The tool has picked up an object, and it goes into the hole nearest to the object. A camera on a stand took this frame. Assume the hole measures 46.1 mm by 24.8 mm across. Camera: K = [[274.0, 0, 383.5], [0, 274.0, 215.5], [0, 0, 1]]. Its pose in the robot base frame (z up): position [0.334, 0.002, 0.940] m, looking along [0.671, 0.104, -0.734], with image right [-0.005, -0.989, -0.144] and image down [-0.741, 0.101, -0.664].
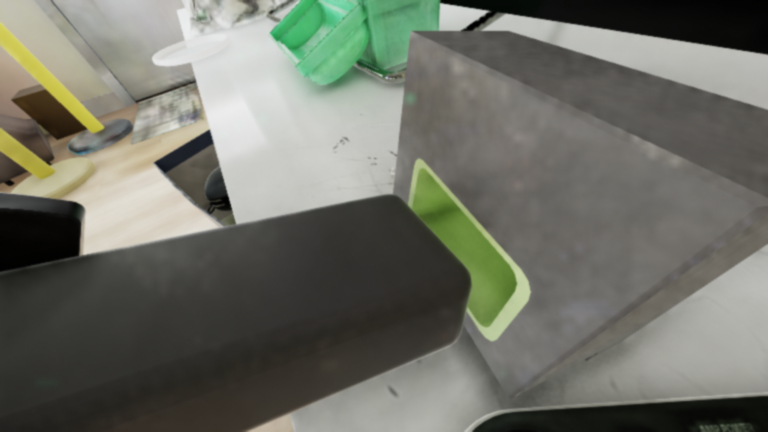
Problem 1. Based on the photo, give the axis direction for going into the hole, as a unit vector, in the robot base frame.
[0.36, -0.91, -0.22]
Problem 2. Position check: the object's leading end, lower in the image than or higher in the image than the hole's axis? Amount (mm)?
2.3 mm lower
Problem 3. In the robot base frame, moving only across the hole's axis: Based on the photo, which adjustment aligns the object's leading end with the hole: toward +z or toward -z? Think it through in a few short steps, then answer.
Move toward the bottom of the picture ≈ -2.3 mm, along [-0.81, -0.19, -0.55]
Move away from the viewer ≈ -4.0 mm, along [0.45, 0.38, -0.81]
z: -2.3 × -0.55 + -4.0 × -0.81 = 4.5 mm
So: +z
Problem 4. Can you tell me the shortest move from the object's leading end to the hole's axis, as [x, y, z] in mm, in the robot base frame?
[0.1, -1.0, 4.5]
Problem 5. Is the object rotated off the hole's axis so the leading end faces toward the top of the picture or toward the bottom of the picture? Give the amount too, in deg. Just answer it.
0°
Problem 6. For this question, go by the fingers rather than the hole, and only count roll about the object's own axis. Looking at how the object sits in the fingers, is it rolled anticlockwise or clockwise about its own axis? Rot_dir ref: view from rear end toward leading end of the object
Anticlockwise
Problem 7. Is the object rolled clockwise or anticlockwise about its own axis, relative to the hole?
Anticlockwise
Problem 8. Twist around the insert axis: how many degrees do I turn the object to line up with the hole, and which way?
11°, clockwise
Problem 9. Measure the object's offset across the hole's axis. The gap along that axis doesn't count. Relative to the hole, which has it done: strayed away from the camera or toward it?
away
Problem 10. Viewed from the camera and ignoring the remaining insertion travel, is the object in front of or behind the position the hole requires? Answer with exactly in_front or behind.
behind
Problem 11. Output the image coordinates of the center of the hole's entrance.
(449, 240)
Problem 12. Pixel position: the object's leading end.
(428, 254)
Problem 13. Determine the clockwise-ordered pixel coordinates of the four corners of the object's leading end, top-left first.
(400, 192), (479, 274), (465, 335), (399, 243)
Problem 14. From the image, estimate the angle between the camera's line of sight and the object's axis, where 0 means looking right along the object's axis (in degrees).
65
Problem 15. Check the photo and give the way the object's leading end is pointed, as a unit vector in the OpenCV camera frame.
[0.93, -0.21, 0.30]
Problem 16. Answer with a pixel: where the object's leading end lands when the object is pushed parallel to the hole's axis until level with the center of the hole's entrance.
(445, 250)
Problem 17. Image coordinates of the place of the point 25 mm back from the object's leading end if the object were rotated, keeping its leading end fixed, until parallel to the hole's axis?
(347, 278)
